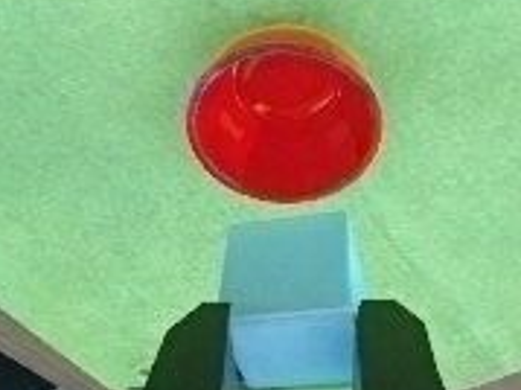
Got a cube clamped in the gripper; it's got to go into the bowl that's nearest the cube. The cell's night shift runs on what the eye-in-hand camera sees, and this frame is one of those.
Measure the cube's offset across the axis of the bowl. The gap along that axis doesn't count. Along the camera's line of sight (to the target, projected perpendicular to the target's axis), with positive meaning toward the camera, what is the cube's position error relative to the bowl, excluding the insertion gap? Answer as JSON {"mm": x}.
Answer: {"mm": -7.9}
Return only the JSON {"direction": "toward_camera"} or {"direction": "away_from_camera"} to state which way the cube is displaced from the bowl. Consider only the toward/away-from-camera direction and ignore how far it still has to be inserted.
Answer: {"direction": "away_from_camera"}
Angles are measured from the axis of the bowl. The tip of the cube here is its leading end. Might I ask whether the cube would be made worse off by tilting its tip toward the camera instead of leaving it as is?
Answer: Yes
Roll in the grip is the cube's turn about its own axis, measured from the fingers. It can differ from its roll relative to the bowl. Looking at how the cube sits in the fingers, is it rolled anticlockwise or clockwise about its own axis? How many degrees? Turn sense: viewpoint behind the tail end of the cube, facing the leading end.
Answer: Anticlockwise, 10°
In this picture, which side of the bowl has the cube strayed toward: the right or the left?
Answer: It has strayed toward the right.
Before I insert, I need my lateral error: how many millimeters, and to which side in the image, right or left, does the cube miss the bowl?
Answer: 5.2 mm, right
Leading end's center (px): [297, 253]
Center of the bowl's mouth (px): [282, 131]
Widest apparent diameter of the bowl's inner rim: 177 px
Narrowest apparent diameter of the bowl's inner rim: 143 px
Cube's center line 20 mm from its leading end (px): [295, 336]
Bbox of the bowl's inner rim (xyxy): [195, 54, 372, 197]
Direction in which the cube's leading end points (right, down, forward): [0.08, -0.65, 0.75]
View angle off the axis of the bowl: 36°
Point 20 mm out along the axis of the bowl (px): [277, 185]
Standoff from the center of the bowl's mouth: 31.8 mm
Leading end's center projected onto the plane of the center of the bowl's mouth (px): [302, 158]
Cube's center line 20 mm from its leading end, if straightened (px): [293, 332]
